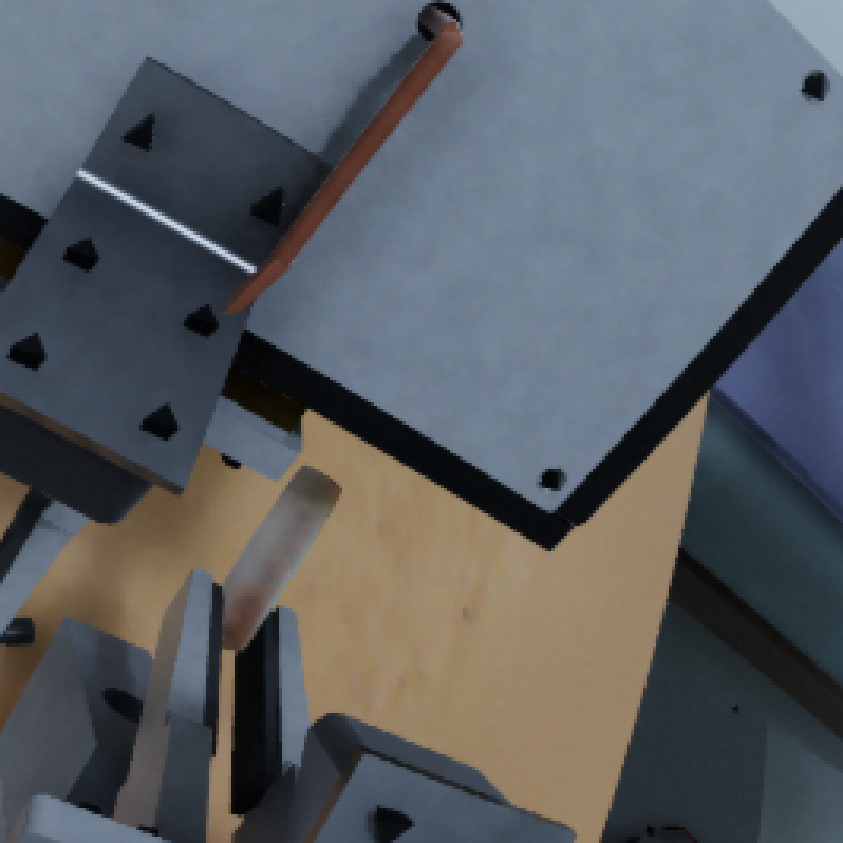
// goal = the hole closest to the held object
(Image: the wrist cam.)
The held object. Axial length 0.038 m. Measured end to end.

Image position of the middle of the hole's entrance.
(129, 706)

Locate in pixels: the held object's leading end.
(220, 638)

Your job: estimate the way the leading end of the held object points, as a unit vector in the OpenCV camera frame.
[-0.51, 0.81, 0.29]

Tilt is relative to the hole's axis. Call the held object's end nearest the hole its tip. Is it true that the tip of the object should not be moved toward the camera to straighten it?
No

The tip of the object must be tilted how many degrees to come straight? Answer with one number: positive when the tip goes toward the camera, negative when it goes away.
+7°

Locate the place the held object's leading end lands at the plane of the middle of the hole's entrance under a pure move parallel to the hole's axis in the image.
(165, 728)

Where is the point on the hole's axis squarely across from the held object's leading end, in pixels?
(183, 615)
